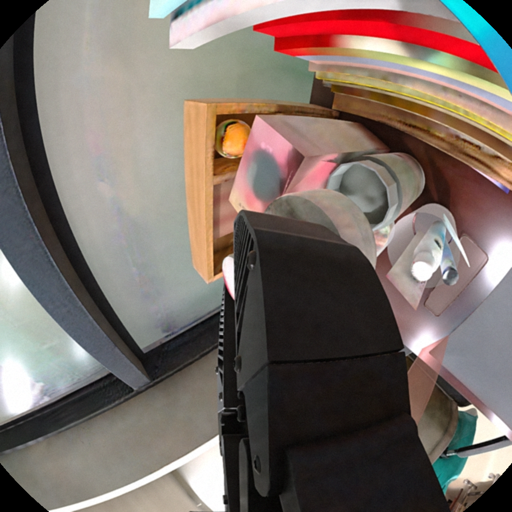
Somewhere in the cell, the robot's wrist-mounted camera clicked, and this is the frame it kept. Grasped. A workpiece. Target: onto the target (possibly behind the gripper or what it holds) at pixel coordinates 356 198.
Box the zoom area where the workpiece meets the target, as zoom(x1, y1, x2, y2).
zoom(160, 60, 430, 330)
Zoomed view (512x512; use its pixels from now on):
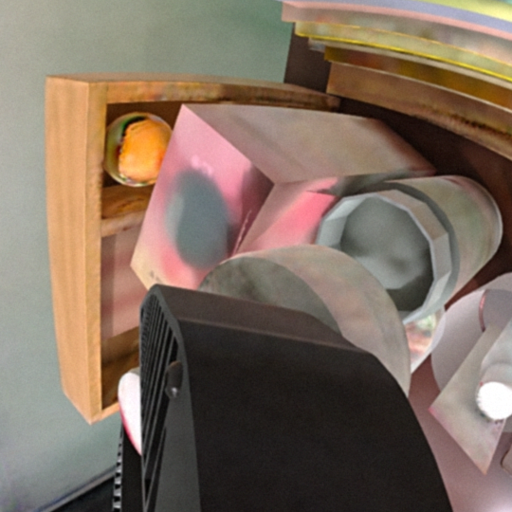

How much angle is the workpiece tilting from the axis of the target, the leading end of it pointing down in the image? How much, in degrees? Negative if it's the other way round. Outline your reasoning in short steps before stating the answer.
Leading end at (312, 355)
50 mm back along its center line: (161, 412)
If it were straight, that would be at (175, 442)
The difference has a component of 32.9 px up in the image
At about 4.76 px/mm, that's 32.9 / 4.76 = 6.9 mm
Its rear end leans asin(6.9 / 50) = 8° that way, so its leading end points down in the image
=> 8

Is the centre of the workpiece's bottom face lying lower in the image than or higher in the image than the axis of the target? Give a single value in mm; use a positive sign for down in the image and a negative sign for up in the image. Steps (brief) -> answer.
Leading end at (312, 355), target at (371, 263)
Gap along the axis ≈ 60.6 mm
Pushed straight on, it lands at (397, 297)
Its miss has a component of 42.4 px down in the image
Scale that way ≈ 2.61 px/mm
Offset = 42.4 / 2.61 = 16.2 mm
=> 16.2

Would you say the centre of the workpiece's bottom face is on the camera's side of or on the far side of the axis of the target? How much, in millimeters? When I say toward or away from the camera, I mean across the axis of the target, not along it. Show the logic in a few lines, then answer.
Leading end at (312, 355), target at (371, 263)
Gap along the axis ≈ 60.6 mm
Pushed straight on, it lands at (397, 297)
Its miss has a component of 5.3 px towards the camera
Scale that way ≈ 2.2 px/mm
Offset = 5.3 / 2.2 = 2.4 mm
=> Camera's side, 2.4 mm

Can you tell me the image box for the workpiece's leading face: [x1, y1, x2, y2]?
[238, 244, 410, 456]

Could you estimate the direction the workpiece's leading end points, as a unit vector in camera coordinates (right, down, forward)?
[0.81, -0.26, 0.53]

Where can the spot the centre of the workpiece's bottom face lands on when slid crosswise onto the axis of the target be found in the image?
(278, 307)
